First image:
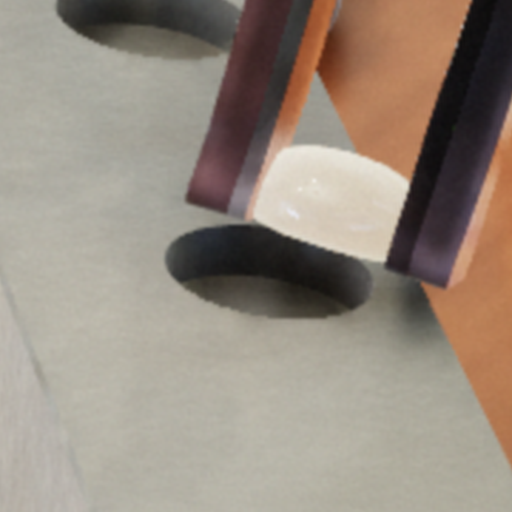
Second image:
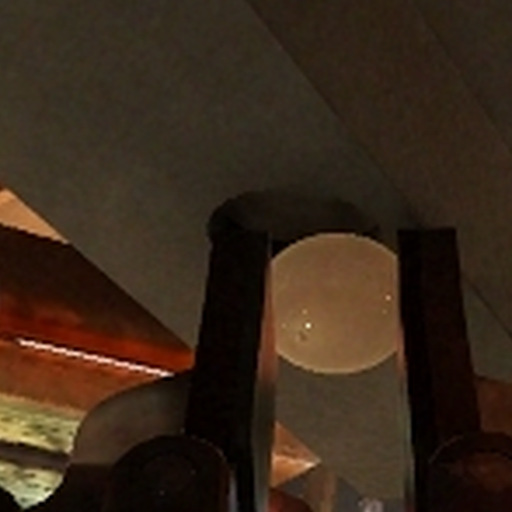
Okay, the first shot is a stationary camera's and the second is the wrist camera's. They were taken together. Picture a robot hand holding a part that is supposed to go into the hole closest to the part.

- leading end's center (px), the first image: (325, 245)
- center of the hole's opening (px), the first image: (269, 271)
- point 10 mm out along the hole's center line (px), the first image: (283, 187)
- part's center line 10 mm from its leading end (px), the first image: (353, 155)
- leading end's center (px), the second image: (336, 284)
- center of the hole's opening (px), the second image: (294, 238)
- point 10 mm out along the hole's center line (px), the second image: (285, 307)
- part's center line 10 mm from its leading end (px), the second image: (334, 335)
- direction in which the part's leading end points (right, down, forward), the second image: [0.06, -0.59, 0.81]
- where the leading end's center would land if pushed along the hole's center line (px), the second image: (339, 248)
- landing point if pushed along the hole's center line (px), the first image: (317, 290)
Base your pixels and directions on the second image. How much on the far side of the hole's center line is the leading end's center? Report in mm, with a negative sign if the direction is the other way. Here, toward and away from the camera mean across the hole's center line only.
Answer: 1.2
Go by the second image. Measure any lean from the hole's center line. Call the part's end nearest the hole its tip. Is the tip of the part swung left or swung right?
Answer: It's swung left.
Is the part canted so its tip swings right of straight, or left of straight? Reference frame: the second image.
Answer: Left
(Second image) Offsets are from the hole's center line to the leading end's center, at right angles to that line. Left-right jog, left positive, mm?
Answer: 5.8 mm
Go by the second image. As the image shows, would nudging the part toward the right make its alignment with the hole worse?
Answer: Yes
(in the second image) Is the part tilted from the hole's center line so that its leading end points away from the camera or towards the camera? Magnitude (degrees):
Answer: away, 23°
